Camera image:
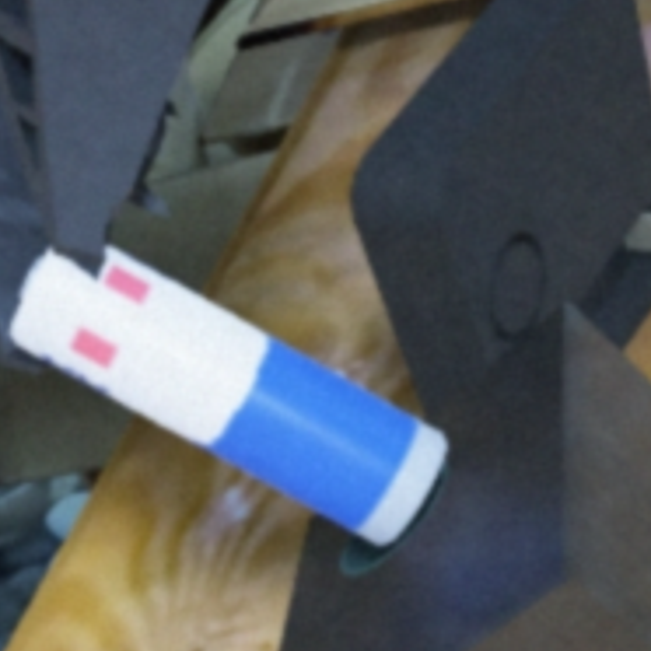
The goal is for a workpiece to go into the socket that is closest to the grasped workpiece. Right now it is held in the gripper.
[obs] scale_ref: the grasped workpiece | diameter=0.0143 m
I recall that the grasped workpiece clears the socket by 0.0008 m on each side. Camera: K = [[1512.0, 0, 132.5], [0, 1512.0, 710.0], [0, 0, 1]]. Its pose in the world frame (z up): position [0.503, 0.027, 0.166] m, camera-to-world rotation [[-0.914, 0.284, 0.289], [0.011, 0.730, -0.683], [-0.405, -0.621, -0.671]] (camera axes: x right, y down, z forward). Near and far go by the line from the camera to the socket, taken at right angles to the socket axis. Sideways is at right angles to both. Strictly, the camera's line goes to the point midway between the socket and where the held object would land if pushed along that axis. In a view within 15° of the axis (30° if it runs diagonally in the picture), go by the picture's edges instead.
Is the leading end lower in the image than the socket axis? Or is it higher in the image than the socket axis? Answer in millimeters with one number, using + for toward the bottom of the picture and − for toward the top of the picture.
-3.7

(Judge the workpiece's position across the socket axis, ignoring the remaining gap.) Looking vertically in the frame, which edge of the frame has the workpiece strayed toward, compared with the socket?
The top edge

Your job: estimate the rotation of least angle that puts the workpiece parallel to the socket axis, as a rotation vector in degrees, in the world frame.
[-4, -14, -2]

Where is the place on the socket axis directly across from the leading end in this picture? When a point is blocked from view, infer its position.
(379, 504)

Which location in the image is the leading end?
(416, 493)

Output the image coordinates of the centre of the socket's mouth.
(393, 516)

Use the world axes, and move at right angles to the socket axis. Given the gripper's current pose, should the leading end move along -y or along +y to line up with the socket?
-y

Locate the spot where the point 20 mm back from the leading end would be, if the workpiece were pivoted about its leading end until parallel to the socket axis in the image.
(288, 380)

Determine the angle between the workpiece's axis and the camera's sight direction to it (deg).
79.2°

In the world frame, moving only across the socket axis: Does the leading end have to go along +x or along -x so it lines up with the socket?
+x

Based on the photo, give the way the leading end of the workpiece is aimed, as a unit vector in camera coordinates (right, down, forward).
[0.88, 0.47, 0.09]

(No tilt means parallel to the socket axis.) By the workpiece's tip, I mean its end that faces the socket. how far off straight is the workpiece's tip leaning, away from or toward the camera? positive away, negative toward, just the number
-8.5°

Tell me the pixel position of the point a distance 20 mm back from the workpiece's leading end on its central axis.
(264, 408)

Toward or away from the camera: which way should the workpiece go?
Away from the camera

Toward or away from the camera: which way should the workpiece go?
Away from the camera

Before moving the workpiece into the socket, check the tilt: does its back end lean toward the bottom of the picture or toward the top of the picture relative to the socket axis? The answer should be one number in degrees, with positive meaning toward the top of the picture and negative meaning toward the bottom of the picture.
-11.6

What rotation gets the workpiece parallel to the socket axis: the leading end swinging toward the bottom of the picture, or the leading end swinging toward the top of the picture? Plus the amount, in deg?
down, 11.6°

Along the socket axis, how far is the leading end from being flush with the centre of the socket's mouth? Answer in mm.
2.2 mm
